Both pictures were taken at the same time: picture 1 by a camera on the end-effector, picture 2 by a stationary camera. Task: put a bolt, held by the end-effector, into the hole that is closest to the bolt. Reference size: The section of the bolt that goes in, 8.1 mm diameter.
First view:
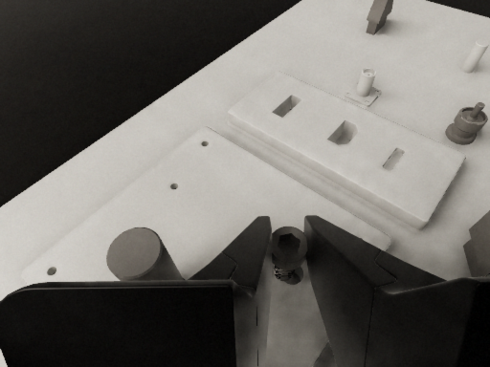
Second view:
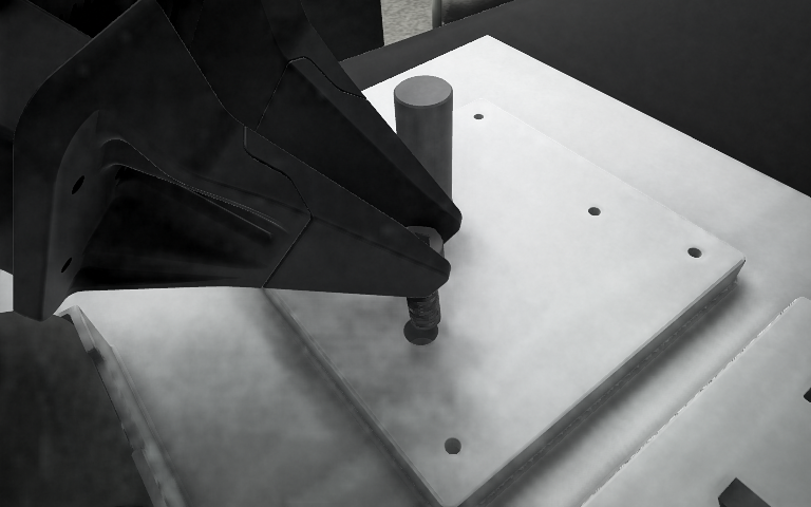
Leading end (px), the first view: (283, 270)
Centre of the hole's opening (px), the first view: (292, 273)
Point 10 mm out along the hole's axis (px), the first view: (294, 263)
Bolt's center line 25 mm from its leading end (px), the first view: (288, 247)
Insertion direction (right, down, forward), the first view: [0.04, 0.59, 0.81]
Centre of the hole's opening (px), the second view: (421, 330)
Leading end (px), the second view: (425, 318)
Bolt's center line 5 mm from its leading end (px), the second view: (424, 306)
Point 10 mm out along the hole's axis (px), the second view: (419, 307)
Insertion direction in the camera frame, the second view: [0.05, 0.67, 0.74]
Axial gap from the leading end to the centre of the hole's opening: 0.9 mm
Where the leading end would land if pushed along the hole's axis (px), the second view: (425, 320)
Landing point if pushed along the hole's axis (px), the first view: (283, 271)

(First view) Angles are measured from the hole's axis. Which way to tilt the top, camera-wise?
Away from the camera.

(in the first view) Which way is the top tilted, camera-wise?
Toward the camera.

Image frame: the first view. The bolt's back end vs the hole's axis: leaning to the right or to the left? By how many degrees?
Right, 1°

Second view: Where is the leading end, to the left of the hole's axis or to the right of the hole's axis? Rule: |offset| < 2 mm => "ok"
ok

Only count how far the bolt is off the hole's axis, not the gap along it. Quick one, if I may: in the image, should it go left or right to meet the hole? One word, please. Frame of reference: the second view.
left
